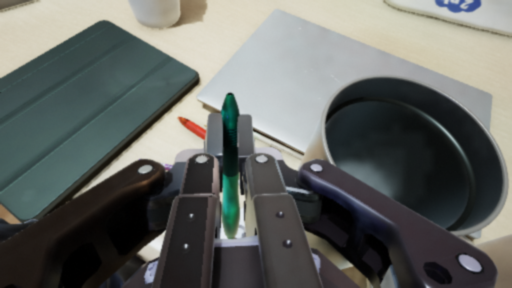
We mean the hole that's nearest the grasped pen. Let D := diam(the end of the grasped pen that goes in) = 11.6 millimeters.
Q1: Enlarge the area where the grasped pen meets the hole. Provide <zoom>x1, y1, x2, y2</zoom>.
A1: <zoom>180, 188, 280, 288</zoom>
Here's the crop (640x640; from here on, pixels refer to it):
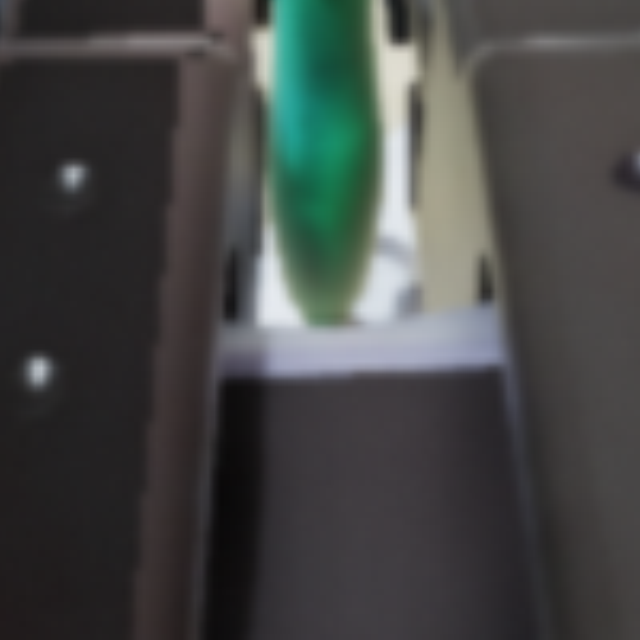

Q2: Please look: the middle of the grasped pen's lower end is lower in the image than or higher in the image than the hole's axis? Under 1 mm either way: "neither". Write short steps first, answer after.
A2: Lower end at (326, 310), hole at (375, 277)
Gap along the axis ≈ 20.1 mm
Pushed straight in, it lands at (326, 342)
Its miss has a component of 66.4 px toward the bottom of the picture
Scale that way ≈ 7.25 px/mm
Offset = 66.4 / 7.25 = 9.2 mm
Final answer: lower

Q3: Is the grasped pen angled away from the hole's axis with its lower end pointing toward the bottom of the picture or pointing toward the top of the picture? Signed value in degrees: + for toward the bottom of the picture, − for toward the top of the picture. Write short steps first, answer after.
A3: Lower end at (326, 310)
50 mm back along its center line: (325, 103)
If it were straight, that would be at (327, 206)
The difference has a component of 107.0 px toward the top of the picture
At about 9.09 px/mm, that's 107.0 / 9.09 = 11.8 mm
Its rear end leans asin(11.8 / 50) = 14° that way, so its lower end points toward the bottom of the picture
Final answer: 14

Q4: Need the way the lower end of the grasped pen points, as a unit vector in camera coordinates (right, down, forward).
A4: [-0.06, 0.70, 0.71]

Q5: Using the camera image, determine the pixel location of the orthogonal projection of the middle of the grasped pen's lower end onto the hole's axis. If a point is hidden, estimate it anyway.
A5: (379, 241)
